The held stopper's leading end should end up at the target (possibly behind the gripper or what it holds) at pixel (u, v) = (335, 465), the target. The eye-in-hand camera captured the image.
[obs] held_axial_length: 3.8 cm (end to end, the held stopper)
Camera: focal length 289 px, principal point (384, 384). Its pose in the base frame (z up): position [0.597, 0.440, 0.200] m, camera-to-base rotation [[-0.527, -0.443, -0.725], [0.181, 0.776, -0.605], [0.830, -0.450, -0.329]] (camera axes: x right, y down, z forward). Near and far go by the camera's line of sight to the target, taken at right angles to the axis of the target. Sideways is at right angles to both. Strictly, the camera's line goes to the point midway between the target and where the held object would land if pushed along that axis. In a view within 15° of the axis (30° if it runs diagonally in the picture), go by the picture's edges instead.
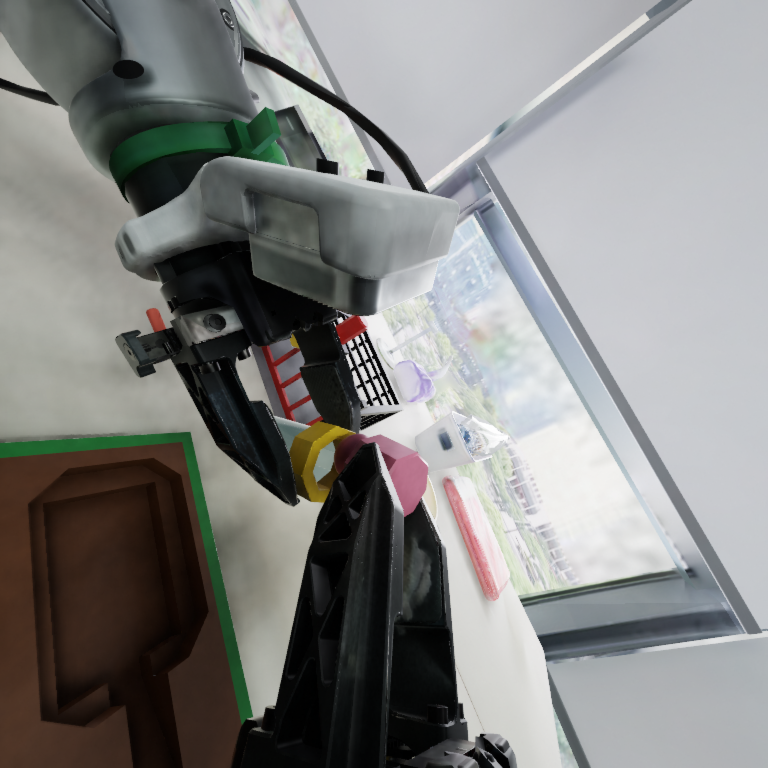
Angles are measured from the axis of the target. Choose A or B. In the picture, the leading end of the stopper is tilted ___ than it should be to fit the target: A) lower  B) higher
B
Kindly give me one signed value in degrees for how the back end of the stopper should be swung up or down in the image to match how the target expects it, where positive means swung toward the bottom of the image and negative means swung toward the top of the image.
-9°
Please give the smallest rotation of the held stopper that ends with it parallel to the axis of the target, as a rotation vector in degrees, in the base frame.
[10, -4, 3]
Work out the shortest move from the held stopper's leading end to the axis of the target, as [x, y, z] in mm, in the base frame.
[3.1, 6.3, -4.5]
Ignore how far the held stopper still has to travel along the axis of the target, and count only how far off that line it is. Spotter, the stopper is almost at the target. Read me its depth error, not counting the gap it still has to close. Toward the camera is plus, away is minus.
-3.3 mm
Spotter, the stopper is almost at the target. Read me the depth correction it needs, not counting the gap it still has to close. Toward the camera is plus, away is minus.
+3.3 mm
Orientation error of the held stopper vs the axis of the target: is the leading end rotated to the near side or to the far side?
far side
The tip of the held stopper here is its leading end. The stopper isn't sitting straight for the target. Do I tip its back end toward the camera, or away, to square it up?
Away
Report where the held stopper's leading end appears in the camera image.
(350, 452)
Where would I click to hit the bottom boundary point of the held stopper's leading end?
(340, 472)
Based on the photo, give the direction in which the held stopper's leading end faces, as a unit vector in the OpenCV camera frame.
[-0.66, -0.19, 0.72]
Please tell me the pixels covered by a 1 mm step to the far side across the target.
1.5
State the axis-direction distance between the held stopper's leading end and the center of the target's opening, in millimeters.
3.1 mm
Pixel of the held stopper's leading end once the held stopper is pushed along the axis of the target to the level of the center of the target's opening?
(345, 451)
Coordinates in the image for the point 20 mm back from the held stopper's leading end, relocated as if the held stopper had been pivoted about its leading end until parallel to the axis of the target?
(382, 463)
